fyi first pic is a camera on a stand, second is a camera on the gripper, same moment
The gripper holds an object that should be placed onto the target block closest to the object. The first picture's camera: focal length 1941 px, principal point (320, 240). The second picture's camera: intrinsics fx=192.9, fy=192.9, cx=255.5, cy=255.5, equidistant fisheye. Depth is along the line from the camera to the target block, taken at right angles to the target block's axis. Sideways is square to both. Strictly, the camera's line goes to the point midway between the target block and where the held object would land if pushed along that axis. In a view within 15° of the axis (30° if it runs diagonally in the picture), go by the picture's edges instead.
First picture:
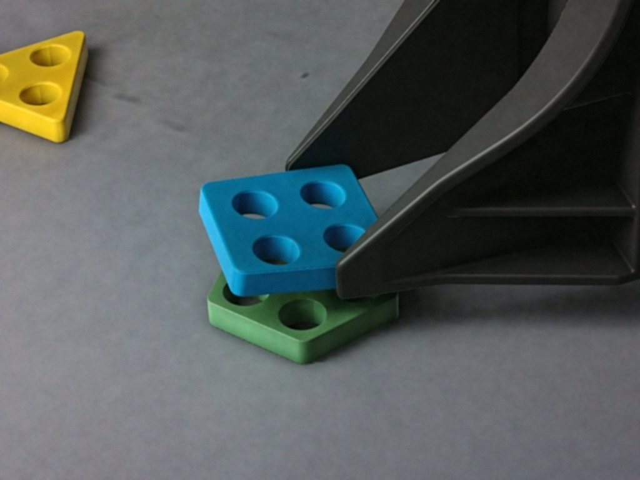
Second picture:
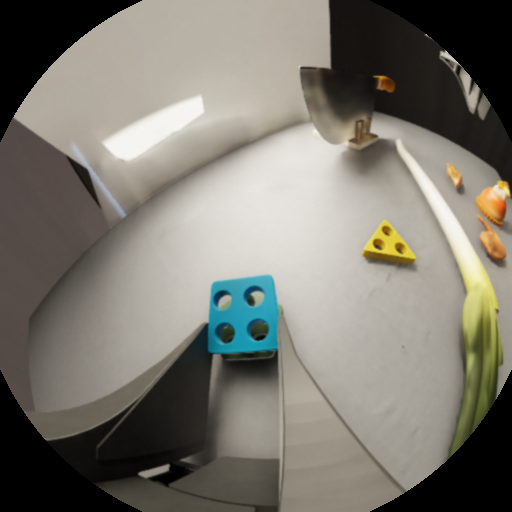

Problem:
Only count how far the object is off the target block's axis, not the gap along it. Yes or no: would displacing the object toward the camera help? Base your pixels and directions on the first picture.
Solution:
Yes
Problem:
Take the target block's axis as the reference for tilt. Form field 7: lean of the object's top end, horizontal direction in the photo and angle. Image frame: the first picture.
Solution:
Right, 8°
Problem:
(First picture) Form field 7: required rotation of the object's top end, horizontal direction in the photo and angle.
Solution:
Left, 8°
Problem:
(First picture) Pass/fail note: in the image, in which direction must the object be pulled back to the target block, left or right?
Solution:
Right
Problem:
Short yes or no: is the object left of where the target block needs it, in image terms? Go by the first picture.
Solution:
Yes
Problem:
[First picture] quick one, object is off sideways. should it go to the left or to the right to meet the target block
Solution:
to the right
